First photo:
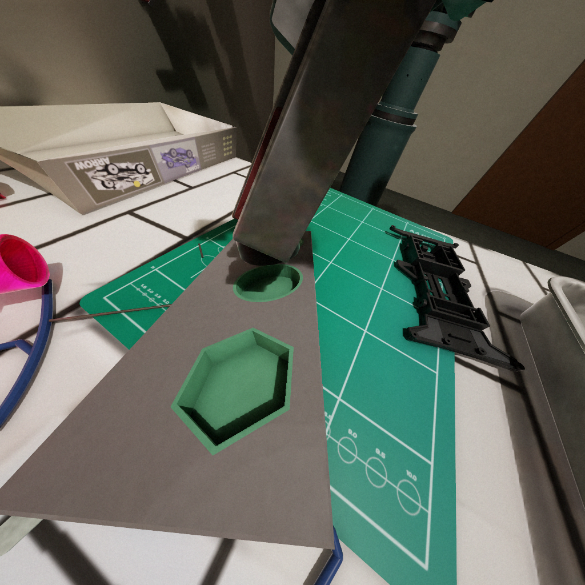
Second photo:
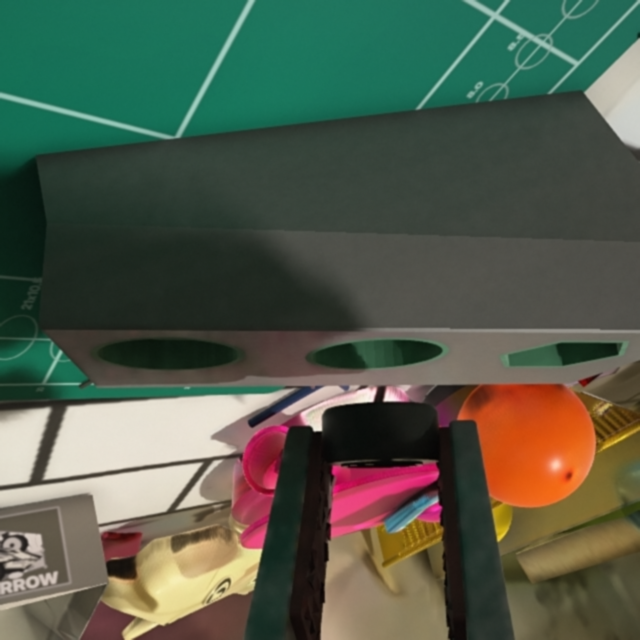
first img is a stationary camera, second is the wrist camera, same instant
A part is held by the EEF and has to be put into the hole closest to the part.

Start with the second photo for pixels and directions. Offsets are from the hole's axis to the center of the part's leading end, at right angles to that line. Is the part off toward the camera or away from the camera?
toward the camera
